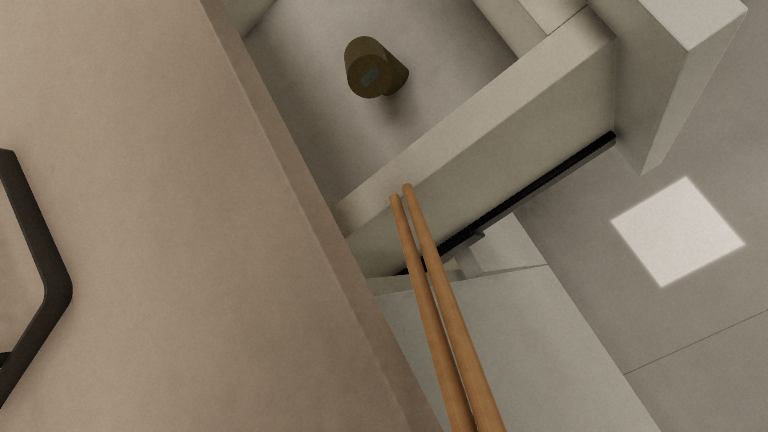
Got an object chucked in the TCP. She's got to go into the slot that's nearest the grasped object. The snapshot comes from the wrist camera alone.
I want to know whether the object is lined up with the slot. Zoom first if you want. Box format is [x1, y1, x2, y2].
[240, 0, 520, 280]
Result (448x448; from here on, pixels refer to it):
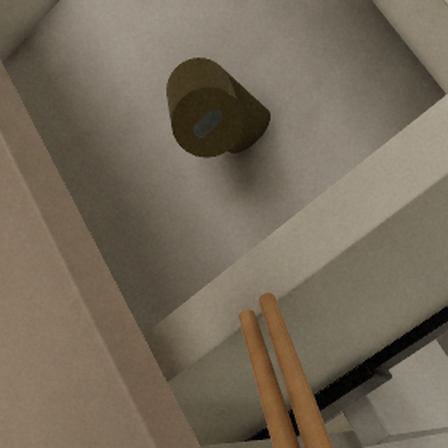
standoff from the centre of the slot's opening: 134.3 mm
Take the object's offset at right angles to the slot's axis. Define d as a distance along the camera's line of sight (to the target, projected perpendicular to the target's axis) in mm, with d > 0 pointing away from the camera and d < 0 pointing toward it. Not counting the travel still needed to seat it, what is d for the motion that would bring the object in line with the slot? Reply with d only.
-2.1
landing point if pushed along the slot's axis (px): (208, 128)
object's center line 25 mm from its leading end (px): (275, 363)
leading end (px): (256, 306)
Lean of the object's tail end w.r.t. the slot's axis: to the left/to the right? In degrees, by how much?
right, 1.7°
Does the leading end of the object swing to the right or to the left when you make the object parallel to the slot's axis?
right
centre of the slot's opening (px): (207, 123)
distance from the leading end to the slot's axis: 2.1 mm
